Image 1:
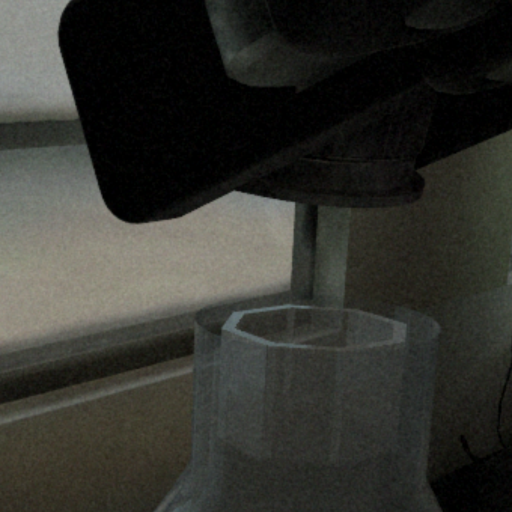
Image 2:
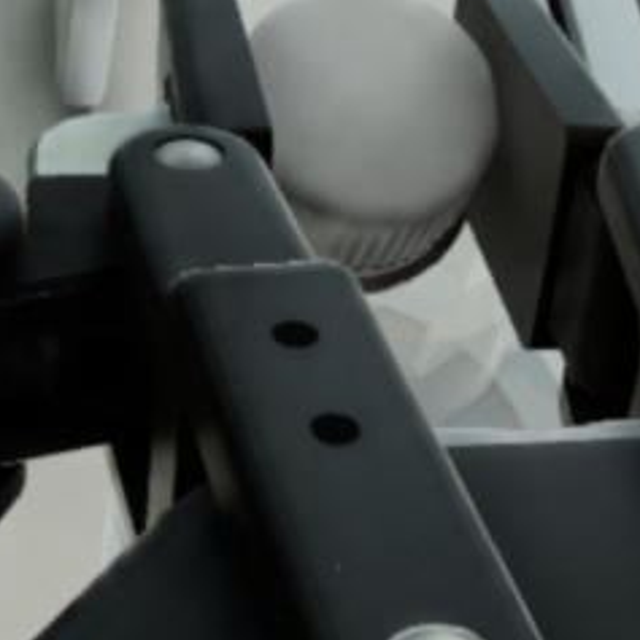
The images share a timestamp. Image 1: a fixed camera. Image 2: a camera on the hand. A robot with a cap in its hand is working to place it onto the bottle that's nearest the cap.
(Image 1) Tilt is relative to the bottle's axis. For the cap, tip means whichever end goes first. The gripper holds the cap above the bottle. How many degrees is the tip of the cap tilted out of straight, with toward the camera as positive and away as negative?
-6°

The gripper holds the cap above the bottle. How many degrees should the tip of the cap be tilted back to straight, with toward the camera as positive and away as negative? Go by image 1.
+6°

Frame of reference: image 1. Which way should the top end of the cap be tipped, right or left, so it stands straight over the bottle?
It should be tipped left.

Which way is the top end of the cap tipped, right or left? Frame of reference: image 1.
It's tipped right.

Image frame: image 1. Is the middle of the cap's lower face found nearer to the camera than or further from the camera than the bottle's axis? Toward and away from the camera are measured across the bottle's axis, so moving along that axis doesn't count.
nearer

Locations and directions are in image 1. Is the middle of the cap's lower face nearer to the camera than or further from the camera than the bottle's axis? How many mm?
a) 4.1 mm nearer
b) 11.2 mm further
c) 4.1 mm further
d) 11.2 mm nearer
d
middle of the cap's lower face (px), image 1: (282, 171)
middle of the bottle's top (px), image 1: (314, 326)
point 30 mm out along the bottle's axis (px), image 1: (332, 51)
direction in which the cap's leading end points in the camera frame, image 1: [-0.13, 0.90, 0.41]
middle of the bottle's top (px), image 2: (411, 239)
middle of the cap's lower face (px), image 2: (338, 170)
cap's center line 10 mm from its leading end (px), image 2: (356, 126)
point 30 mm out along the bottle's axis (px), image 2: (467, 70)
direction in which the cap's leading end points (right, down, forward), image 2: [-0.05, 0.54, 0.84]
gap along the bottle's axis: 18.5 mm
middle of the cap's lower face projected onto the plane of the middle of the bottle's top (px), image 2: (313, 268)
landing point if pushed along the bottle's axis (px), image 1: (272, 349)

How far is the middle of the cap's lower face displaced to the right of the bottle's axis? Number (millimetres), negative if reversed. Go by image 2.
-9.5

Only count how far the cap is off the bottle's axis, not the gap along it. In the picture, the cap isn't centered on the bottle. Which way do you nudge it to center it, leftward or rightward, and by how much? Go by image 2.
Rightward, 9.5 mm

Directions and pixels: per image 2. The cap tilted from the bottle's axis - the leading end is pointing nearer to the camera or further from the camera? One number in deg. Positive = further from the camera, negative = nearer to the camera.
10
